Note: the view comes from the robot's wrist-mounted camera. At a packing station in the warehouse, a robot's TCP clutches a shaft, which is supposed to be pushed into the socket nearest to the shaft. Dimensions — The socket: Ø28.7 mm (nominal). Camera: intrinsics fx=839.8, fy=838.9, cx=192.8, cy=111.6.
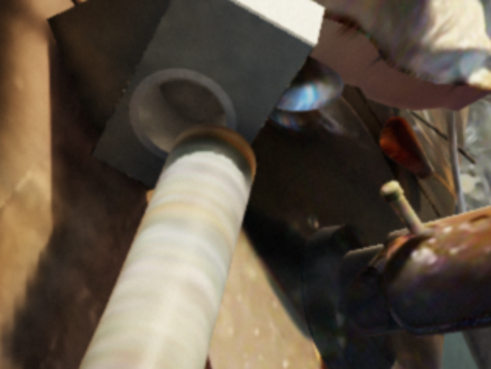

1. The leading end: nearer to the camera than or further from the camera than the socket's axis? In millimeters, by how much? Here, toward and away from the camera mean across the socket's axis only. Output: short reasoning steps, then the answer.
Leading end at (213, 160), socket at (182, 118)
Gap along the axis ≈ 1.3 mm
Pushed straight in, it lands at (214, 157)
Its miss has a component of 24.3 px further from the camera
Scale that way ≈ 2.6 px/mm
Offset = 24.3 / 2.6 = 9.3 mm
So: Further, 9.3 mm
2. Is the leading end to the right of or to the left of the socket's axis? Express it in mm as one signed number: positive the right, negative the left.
14.5
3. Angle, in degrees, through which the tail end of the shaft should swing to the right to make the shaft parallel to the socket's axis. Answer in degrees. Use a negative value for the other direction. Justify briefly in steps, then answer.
Leading end at (213, 160)
50 mm back along its center line: (181, 256)
If it were straight, that would be at (177, 255)
The difference has a component of 3.3 px to the right
At about 3.67 px/mm, that's 3.3 / 3.67 = 0.9 mm
Its tail end leans asin(0.9 / 50) = 1° that way, so its leading end points to the left
So: -1
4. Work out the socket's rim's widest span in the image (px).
90 px
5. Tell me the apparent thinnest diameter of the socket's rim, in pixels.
76 px
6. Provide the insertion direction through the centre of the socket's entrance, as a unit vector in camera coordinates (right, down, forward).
[0.21, -0.47, 0.85]
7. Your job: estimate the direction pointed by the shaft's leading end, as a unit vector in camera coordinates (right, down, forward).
[0.20, -0.48, 0.86]
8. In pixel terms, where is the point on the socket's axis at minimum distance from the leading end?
(181, 120)
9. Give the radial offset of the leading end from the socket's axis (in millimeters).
17.2 mm
